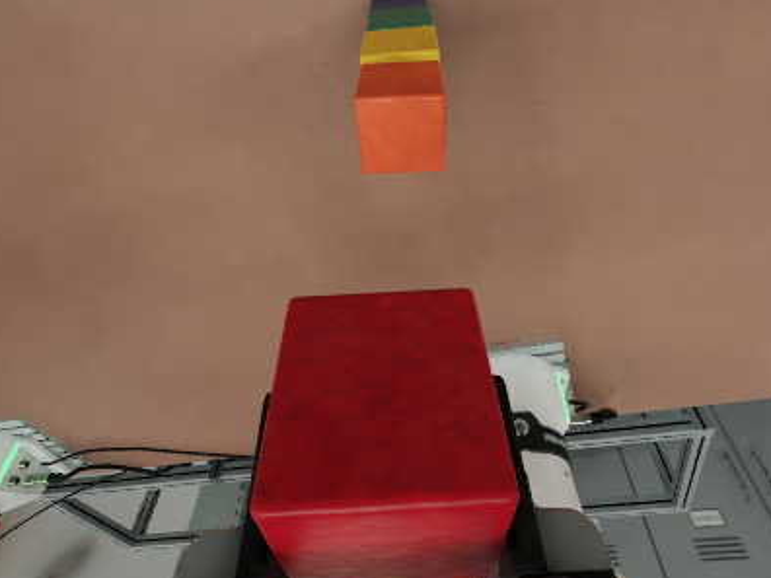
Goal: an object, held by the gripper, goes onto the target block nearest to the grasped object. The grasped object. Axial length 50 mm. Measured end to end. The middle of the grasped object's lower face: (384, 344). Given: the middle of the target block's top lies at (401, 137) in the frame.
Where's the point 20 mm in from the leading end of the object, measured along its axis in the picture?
(386, 412)
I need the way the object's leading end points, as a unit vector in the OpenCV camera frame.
[-0.03, -0.59, 0.80]
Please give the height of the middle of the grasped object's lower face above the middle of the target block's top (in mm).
146
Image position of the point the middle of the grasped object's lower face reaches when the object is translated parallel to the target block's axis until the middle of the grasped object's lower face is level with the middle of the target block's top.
(392, 112)
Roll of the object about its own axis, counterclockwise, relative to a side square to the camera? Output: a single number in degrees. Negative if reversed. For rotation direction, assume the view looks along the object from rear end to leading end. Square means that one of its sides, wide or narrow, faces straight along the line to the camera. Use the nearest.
1.8
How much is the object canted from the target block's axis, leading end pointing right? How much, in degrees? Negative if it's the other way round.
-3.0
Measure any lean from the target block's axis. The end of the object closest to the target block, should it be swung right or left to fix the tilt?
It should be swung right.
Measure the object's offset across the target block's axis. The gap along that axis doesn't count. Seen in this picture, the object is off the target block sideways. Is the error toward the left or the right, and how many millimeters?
Toward the left, 5 mm
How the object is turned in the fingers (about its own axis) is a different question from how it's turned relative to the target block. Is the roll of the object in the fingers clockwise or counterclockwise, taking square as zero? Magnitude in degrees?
1.7° clockwise
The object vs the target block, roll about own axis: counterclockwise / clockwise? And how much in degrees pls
0.7° clockwise
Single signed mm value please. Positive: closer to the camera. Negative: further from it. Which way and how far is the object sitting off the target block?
16
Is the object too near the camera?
Yes
